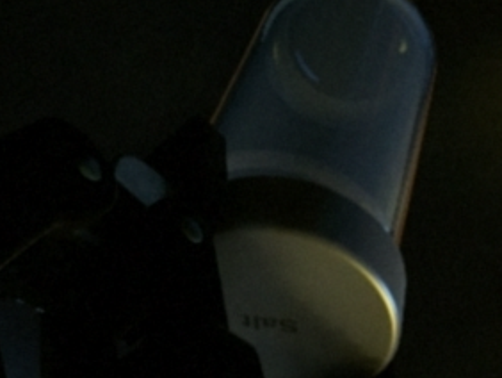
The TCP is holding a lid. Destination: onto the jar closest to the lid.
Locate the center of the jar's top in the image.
(277, 252)
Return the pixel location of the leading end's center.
(283, 270)
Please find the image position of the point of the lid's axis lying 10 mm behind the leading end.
(273, 309)
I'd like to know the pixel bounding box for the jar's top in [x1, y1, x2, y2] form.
[170, 161, 389, 330]
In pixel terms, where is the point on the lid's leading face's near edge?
(314, 180)
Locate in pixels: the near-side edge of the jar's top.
(305, 169)
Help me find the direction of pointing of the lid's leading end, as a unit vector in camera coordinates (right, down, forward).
[0.18, -0.67, 0.72]
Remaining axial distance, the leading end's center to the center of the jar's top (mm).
3.9 mm
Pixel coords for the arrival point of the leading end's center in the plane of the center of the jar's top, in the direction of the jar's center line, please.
(288, 256)
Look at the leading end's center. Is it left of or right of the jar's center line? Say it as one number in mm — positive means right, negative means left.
+2.1
